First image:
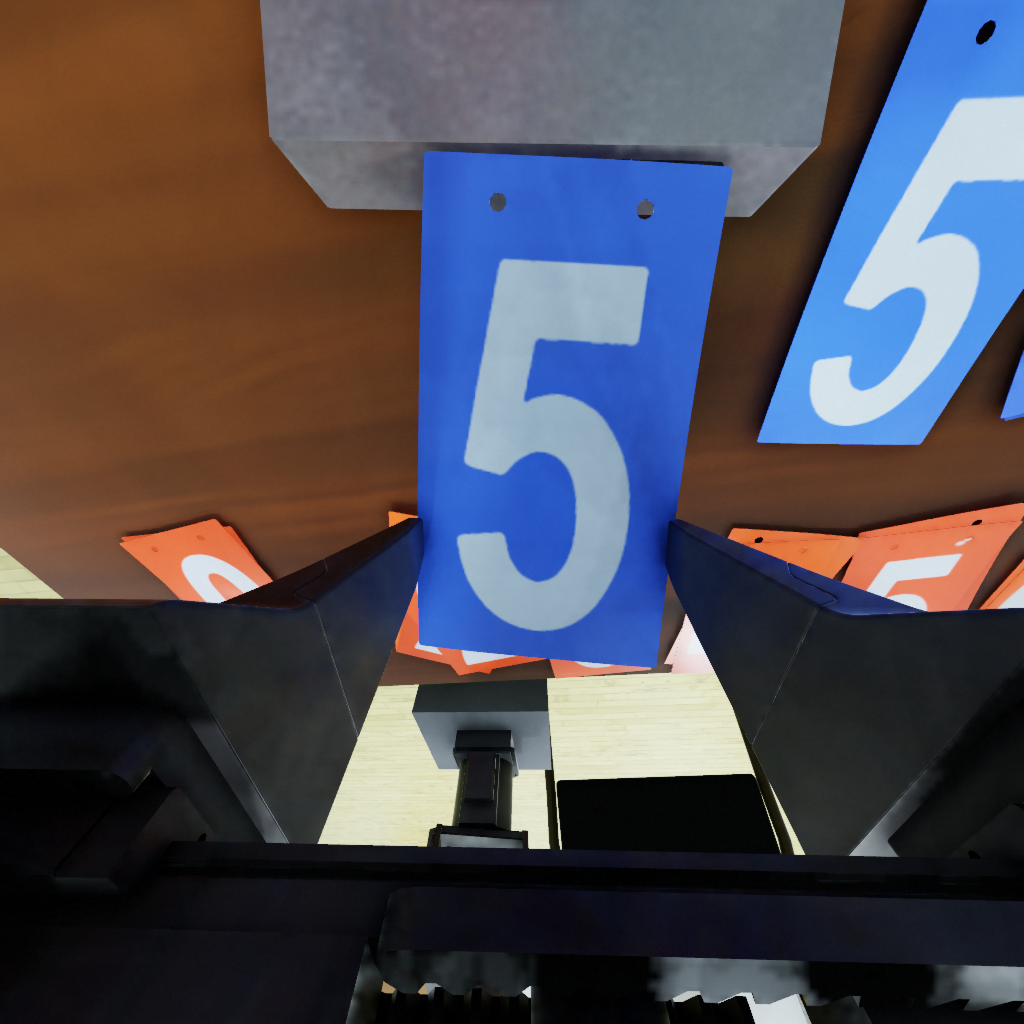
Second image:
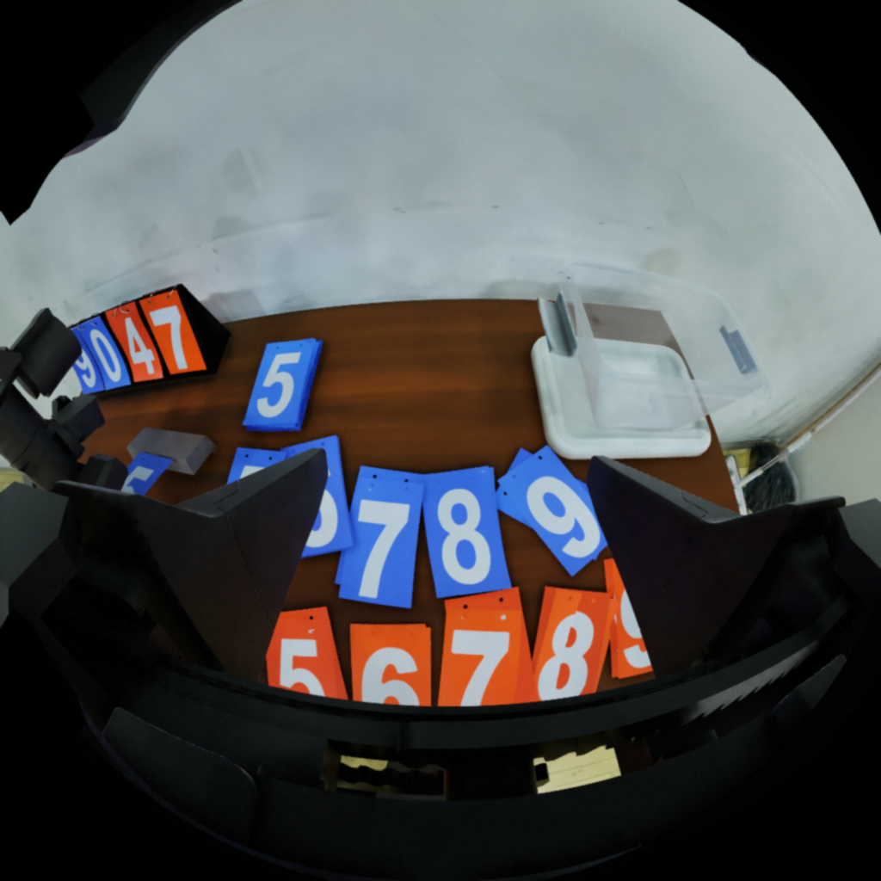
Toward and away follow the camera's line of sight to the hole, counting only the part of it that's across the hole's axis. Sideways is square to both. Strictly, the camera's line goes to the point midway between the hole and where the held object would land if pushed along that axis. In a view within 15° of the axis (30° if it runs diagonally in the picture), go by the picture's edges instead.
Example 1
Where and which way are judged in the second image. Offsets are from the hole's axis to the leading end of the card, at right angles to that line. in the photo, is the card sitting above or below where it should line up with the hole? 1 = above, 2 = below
1

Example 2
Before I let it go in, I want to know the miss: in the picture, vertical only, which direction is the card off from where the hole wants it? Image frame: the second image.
Up

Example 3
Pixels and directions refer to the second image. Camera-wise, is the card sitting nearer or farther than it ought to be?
nearer

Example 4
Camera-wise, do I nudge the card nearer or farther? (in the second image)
farther
